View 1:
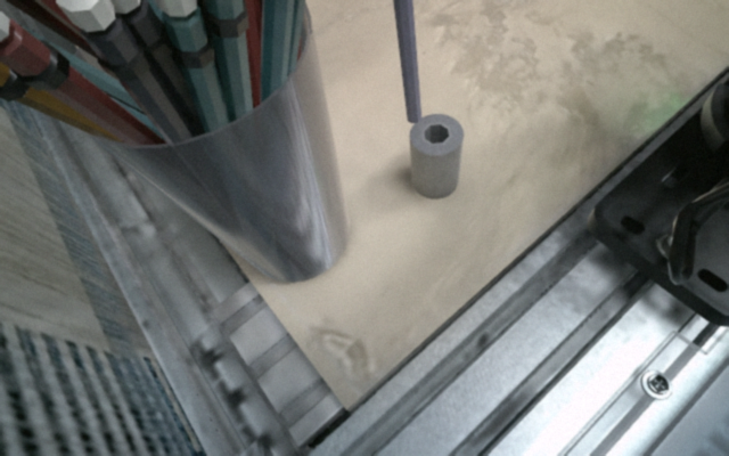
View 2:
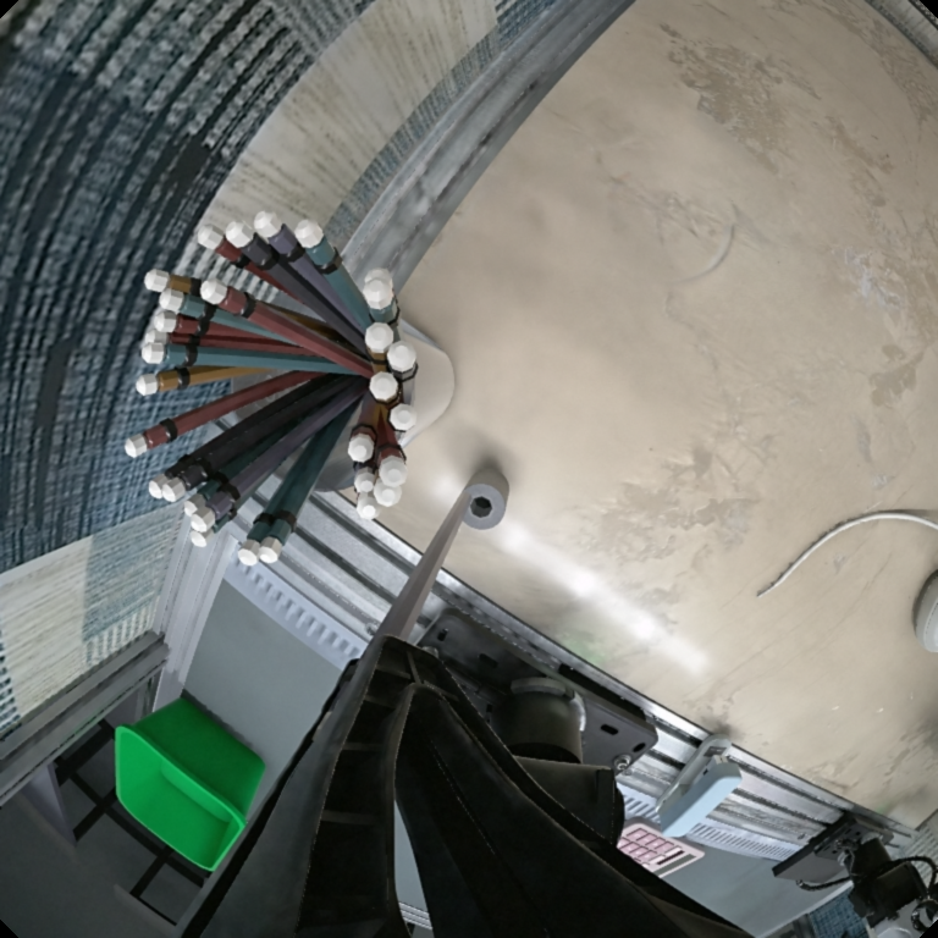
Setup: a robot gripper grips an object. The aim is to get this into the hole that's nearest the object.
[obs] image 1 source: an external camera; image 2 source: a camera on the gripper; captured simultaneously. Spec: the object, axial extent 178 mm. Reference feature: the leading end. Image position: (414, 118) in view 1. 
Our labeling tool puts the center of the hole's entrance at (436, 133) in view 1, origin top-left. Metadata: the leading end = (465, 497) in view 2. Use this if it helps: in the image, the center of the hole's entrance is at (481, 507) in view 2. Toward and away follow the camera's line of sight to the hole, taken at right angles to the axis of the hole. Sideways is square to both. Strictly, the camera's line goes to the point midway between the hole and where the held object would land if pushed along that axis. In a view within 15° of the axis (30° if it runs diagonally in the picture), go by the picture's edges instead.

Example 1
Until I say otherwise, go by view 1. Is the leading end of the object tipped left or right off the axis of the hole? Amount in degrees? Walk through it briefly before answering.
Leading end at (414, 118)
50 mm back along its center line: (404, 18)
If it were straight, that would be at (410, 22)
The difference has a component of 6.2 px left
At about 2.78 px/mm, that's 6.2 / 2.78 = 2.2 mm
Its tail end leans asin(2.2 / 50) = 3° that way, so its leading end points right
Final answer: Right, 3°

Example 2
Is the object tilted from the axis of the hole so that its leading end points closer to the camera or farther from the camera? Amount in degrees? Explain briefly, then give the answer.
If it were straight, the object would be seen about 42° from end-on
It's seen about 45° from end-on
Its tail end leans 45 - 42 = 3° farther from the camera, so its leading end points closer to the camera
Final answer: Closer, 3°

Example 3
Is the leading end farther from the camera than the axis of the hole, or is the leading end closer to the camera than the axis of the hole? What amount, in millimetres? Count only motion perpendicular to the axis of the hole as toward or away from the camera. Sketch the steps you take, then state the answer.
View 1: leading end at (414, 118), hole at (436, 133)
View 2: leading end at (465, 497), hole at (481, 507)
Let g be the gap along the axis, d the offset away from view 1's camera, and s the offset to the right in view 1
s ≈ -10.4 mm
In view 1 it looks 6.8 mm out along the axis: 0.65 g + 0.76 d + 0.03 s = 6.8
In view 2 it looks -1.3 mm out along the axis: 0.31 g - 0.52 d + 0.79 s = -1.3
Solving: g = 15.6 mm, d = -4.0 mm
Final answer: Closer, 4.0 mm
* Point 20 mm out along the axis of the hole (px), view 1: (437, 104)
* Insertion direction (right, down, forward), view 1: [0.13, 0.47, 0.87]
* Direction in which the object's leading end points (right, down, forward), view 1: [0.17, 0.51, 0.84]
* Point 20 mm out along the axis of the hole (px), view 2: (476, 518)
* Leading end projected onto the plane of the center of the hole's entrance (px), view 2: (469, 490)
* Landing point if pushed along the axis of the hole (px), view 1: (415, 141)
